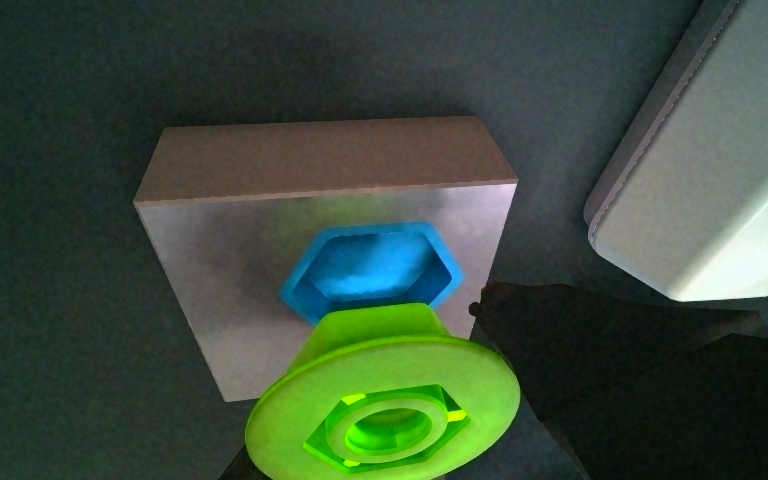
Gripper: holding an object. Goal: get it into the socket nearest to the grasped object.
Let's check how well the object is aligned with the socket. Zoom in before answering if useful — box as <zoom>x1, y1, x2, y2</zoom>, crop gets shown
<zoom>240, 160, 550, 470</zoom>
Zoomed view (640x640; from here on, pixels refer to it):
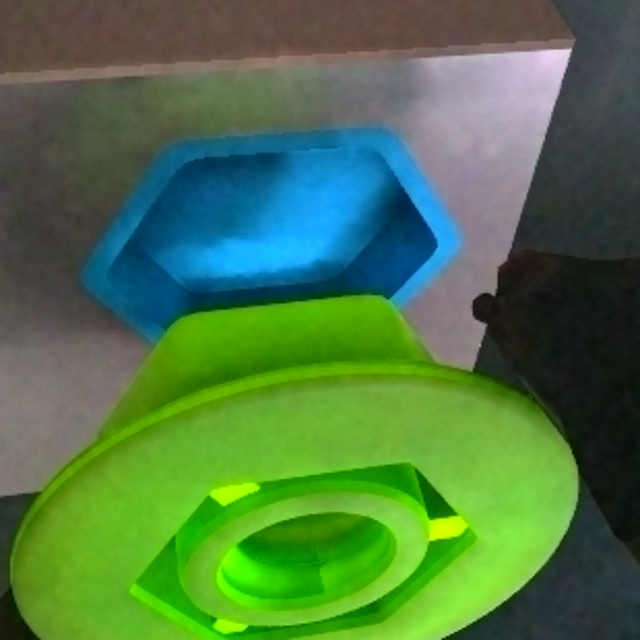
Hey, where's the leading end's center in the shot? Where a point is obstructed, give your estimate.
[279, 411]
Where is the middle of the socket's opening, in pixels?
[276, 261]
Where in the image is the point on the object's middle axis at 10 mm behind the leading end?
[303, 536]
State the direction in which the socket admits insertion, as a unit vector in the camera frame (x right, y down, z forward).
[-0.15, -0.68, 0.71]
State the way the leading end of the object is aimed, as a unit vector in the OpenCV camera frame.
[-0.17, -0.61, 0.78]
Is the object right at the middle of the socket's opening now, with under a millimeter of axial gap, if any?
No
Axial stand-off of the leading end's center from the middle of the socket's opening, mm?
12.8 mm
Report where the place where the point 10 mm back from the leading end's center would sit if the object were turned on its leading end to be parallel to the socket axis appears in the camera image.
[300, 543]
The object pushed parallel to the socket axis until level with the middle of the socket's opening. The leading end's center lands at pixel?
[258, 279]
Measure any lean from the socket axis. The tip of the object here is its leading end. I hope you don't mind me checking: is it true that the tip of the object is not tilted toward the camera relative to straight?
Yes
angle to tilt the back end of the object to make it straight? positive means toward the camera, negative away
-6°
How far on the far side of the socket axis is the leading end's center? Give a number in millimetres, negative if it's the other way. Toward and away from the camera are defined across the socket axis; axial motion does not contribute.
1.9
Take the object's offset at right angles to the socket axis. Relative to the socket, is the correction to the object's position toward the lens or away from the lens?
Toward the lens
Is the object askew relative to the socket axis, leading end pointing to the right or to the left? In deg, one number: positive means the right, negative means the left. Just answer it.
-1
